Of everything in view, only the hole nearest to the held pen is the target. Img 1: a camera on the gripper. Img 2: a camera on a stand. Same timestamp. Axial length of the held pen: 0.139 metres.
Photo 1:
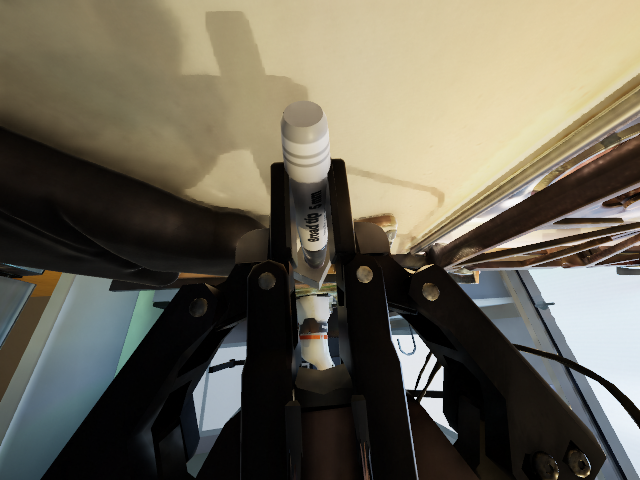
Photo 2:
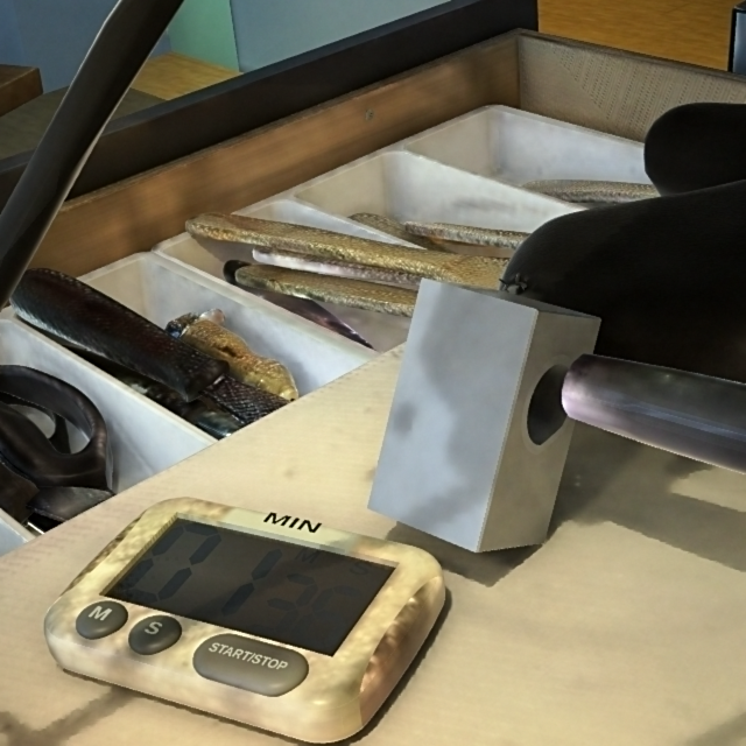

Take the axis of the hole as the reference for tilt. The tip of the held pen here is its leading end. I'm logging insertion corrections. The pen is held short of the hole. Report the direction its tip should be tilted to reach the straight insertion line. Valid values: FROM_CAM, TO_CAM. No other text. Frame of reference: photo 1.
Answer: TO_CAM
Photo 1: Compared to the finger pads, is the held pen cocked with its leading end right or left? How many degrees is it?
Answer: 1° right
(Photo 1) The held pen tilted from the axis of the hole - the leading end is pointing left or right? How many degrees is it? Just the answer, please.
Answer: 1° right
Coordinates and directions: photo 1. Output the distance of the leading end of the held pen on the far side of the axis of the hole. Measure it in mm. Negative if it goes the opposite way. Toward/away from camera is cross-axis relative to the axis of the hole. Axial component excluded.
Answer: -9.5
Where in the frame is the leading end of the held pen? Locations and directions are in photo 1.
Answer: (315, 261)
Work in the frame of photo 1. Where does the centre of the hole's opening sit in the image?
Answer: (313, 255)
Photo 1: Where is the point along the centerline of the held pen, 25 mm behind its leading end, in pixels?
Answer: (314, 251)
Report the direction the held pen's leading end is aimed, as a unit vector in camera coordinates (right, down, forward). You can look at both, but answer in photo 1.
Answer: [0.01, 0.39, 0.92]
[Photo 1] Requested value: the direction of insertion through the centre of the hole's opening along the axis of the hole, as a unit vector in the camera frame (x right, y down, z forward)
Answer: [0.00, 0.42, 0.91]
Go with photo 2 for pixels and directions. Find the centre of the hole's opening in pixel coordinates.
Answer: (550, 404)
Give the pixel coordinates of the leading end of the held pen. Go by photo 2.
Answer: (577, 384)
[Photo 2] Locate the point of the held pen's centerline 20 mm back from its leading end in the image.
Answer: (654, 405)
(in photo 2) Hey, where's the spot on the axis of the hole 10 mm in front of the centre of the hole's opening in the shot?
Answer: (586, 416)
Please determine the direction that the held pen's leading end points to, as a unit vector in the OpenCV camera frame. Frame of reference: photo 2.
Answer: [-0.78, -0.22, 0.59]
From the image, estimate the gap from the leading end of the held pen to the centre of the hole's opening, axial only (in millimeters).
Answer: 9.0
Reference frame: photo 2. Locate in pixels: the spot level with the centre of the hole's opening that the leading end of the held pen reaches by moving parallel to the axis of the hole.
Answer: (544, 374)
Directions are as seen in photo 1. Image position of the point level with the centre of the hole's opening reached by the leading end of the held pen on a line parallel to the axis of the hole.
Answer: (315, 264)
